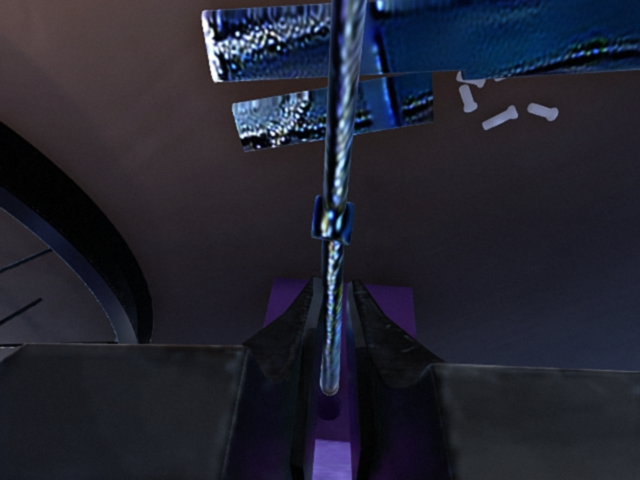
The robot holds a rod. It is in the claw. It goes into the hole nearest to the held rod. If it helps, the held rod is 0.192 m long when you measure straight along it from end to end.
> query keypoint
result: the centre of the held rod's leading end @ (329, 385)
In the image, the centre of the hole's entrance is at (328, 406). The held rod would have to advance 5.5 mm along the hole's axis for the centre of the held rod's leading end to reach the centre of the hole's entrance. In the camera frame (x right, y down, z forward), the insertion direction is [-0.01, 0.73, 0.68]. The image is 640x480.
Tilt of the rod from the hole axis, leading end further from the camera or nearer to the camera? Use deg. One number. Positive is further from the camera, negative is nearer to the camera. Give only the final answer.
0

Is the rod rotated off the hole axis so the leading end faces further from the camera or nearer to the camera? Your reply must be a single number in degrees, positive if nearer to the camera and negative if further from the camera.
0

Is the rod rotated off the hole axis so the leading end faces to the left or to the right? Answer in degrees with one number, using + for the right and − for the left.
0

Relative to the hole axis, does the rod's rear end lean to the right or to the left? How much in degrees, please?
0°

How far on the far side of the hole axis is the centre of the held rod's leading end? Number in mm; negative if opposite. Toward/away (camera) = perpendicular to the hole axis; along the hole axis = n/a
+6.3

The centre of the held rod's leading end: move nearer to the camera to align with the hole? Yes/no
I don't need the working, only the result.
yes
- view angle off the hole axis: 26°
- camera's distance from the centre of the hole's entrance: 19.3 cm
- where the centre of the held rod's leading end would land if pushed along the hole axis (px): (329, 391)
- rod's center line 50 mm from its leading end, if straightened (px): (333, 313)
